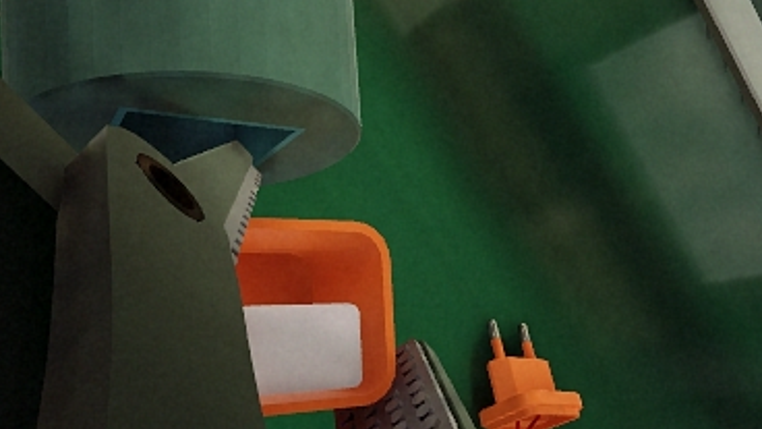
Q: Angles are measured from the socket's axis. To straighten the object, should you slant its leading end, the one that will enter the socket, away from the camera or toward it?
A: away

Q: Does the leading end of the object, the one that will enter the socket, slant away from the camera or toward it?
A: toward

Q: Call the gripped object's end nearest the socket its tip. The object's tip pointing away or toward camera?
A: toward

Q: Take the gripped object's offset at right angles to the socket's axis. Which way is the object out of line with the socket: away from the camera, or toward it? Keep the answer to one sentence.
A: It is out of line toward the camera.

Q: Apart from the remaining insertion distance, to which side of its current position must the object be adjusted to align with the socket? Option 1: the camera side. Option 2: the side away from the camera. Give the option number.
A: 2

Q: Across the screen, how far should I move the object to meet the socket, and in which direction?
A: 15.4 mm to the left

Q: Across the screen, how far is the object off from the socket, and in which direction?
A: 15.4 mm to the right
